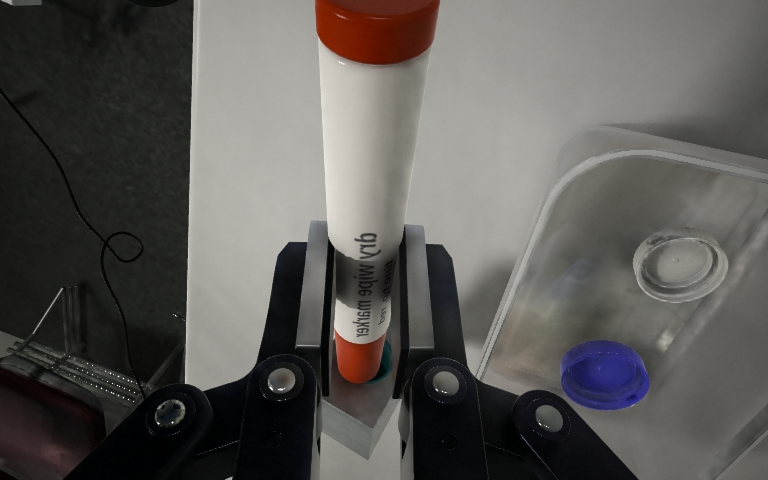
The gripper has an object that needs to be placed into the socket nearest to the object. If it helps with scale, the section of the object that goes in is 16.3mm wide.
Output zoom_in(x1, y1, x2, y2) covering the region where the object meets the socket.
zoom_in(280, 260, 450, 430)
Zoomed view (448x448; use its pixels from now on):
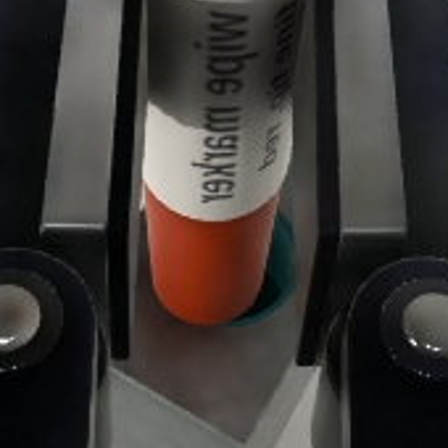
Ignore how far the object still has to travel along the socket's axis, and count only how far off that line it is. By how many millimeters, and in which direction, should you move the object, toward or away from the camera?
3 mm away from the camera
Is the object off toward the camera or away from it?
toward
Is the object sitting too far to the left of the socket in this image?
Yes
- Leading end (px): (207, 273)
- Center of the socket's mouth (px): (228, 256)
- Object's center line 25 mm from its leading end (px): (211, 192)
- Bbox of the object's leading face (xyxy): [152, 222, 262, 327]
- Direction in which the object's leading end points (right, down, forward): [-0.06, 0.61, 0.79]
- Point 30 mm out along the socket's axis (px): (236, 157)
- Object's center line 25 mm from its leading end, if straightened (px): (211, 193)
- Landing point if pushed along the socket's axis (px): (207, 277)
